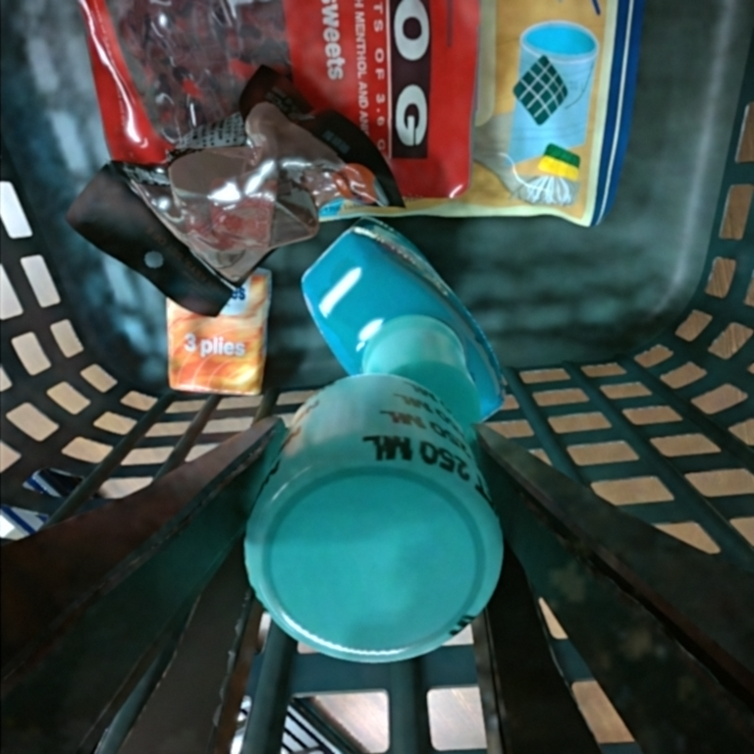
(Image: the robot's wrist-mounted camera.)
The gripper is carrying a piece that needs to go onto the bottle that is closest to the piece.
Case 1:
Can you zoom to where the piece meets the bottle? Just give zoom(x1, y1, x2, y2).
zoom(140, 300, 560, 720)
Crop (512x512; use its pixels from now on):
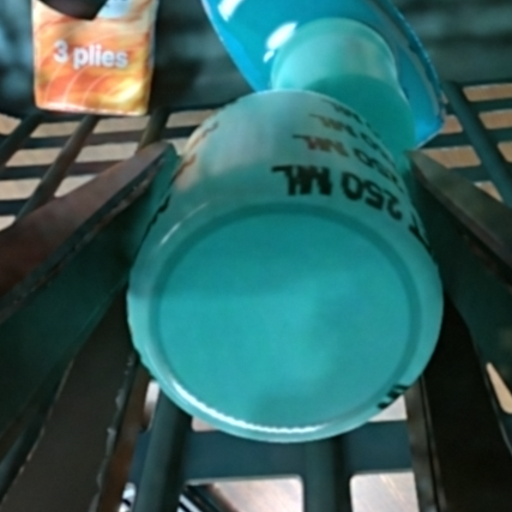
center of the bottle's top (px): [346, 143]
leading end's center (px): [286, 193]
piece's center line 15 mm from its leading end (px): [285, 248]
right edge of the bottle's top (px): [417, 137]
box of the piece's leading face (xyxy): [177, 87, 395, 287]
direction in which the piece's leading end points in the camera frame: [0.00, -0.25, 0.97]
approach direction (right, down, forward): [0.01, -0.40, 0.91]
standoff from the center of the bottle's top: 10.8 mm
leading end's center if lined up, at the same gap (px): [353, 178]
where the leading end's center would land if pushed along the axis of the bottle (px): [287, 155]
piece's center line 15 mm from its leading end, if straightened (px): [284, 264]
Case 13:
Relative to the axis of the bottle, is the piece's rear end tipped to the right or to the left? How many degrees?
1° right
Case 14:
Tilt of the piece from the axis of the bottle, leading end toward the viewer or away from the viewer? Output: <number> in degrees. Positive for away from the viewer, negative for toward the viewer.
+9
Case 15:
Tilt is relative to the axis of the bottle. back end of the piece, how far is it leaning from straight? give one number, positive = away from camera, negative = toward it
-9°
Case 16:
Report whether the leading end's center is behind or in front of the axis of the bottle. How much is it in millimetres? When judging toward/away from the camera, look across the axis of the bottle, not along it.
1.6 mm behind
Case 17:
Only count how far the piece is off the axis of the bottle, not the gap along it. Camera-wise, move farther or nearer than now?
Nearer
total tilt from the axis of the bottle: 9°
